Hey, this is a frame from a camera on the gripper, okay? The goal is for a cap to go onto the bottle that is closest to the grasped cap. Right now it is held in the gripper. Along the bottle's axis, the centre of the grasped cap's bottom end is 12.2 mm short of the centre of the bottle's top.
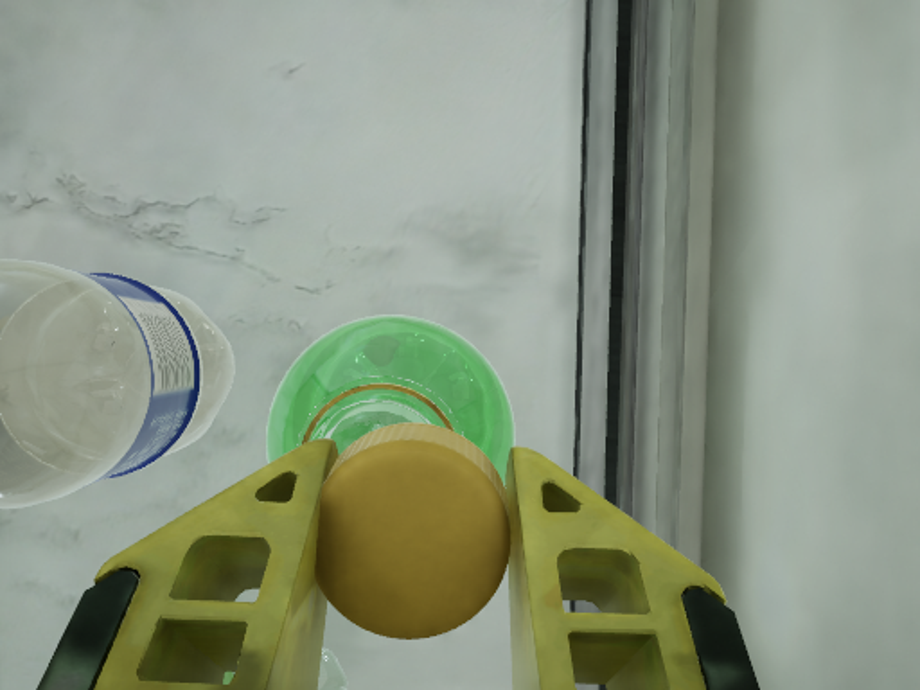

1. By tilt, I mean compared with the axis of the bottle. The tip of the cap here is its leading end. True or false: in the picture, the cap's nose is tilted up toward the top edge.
True

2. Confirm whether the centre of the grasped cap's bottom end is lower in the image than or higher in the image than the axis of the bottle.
lower

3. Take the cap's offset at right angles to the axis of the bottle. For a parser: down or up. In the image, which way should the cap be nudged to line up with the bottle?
up

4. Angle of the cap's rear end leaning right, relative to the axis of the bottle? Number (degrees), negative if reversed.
-2

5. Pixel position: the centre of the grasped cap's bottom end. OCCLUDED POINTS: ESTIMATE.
(413, 517)

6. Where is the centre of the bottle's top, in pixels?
(376, 474)

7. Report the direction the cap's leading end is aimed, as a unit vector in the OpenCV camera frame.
[0.00, -0.09, 1.00]

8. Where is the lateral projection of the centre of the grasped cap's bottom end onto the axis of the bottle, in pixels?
(370, 486)

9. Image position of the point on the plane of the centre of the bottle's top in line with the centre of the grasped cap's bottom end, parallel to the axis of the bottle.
(414, 502)
